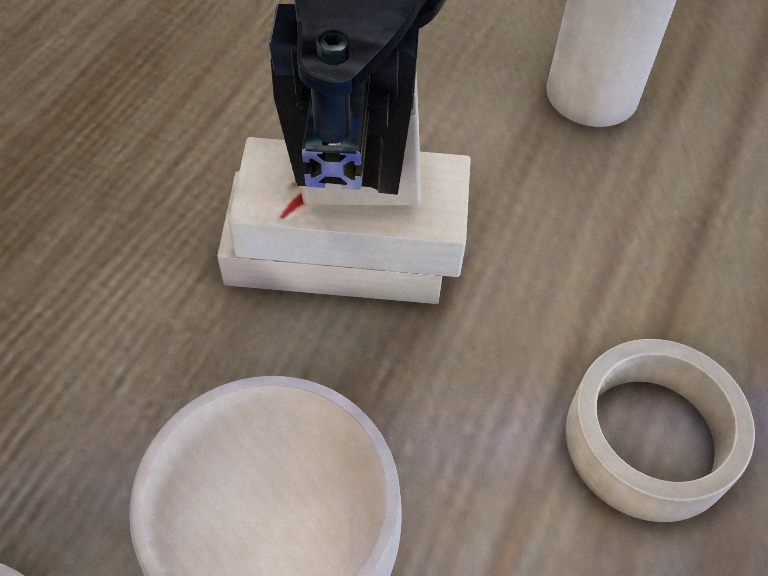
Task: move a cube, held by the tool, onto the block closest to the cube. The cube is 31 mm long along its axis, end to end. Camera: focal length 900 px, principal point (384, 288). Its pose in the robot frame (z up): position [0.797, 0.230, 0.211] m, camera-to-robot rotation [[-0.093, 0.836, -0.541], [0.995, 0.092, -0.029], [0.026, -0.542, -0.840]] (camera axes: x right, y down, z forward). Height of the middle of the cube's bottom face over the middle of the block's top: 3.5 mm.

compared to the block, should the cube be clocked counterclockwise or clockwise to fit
clockwise
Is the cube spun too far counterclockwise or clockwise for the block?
Counterclockwise
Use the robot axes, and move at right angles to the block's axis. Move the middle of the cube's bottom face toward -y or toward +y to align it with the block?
-y
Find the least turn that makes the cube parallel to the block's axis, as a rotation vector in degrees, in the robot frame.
[-5, 0, 0]
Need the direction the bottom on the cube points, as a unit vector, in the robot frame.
[0.00, 0.09, -1.00]
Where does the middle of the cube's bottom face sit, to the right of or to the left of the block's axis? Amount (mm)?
2.7 mm right
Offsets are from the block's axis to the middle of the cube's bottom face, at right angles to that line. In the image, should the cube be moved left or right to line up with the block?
Left
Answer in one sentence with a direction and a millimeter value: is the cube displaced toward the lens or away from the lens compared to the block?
It is displaced 5.2 mm away from the lens.
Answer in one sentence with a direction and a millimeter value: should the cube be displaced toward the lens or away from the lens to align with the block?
It should be displaced 5.2 mm toward the lens.
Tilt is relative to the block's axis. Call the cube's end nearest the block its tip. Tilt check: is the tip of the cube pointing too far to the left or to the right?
right
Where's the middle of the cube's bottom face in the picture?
(362, 162)
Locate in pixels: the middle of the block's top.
(352, 187)
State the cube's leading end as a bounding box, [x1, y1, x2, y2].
[299, 120, 422, 207]
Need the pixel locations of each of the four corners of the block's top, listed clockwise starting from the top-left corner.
(246, 134), (471, 154), (466, 244), (225, 222)
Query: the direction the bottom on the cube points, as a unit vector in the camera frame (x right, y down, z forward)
[0.06, 0.55, 0.84]
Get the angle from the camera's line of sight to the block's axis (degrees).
39
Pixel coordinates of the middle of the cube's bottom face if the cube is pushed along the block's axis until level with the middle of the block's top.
(362, 171)
